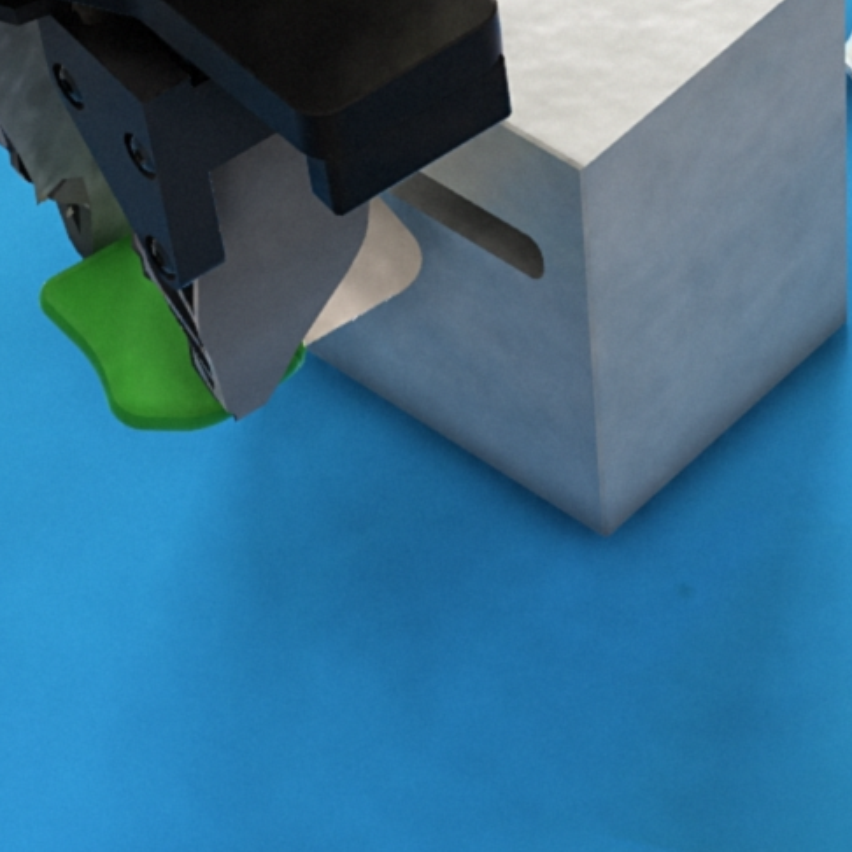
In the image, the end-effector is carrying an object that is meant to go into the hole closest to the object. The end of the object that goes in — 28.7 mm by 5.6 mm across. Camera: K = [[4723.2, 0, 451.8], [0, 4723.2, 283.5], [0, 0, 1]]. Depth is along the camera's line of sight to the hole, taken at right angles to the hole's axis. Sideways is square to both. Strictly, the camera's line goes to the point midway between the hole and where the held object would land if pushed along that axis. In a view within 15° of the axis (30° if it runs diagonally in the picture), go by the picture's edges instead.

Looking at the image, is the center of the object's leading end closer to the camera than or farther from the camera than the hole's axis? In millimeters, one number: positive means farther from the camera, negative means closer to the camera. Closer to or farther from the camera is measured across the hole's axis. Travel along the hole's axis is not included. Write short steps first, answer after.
Leading end at x=383, y=202, hole at x=456, y=212
Gap along the axis ≈ 2.3 mm
Pushed straight in, it lands at x=395, y=192
Its miss has a component of 33.8 px farther from the camera
Scale that way ≈ 3.68 px/mm
Offset = 33.8 / 3.68 = 9.2 mm
Answer: 9.2
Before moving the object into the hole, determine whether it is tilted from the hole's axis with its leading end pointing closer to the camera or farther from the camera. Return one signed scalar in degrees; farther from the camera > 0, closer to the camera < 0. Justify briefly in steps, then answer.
If it were straight, the object would be seen about 61° from end-on
It's seen about 67° from end-on
Its rear end leans 67 - 61 = 6° farther from the camera, so its leading end points closer to the camera
Answer: -6
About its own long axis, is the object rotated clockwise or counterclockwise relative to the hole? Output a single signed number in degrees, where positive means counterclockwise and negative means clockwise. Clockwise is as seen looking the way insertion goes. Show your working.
Across its leading end, its midline runs from x=338, y=149 to x=430, y=255
Matched to the hole, that would run from x=338, y=162 to x=430, y=242
So it's rolled about 16° clockwise
Answer: -16
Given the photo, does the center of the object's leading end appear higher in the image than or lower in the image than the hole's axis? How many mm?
7.2 mm higher
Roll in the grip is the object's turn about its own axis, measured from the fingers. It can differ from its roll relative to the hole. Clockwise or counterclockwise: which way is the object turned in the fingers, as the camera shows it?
clockwise
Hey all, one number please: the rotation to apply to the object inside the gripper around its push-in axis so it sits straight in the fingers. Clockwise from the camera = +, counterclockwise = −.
-16°
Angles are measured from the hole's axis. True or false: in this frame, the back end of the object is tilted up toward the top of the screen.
True
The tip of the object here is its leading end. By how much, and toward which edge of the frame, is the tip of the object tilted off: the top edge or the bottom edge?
8° toward the bottom edge
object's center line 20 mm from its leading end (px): x=264, y=273
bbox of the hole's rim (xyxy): [368, 140, 545, 286]
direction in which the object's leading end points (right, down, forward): [0.79, -0.48, 0.39]
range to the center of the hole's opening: 62.4 cm
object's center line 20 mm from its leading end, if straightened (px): x=281, y=286
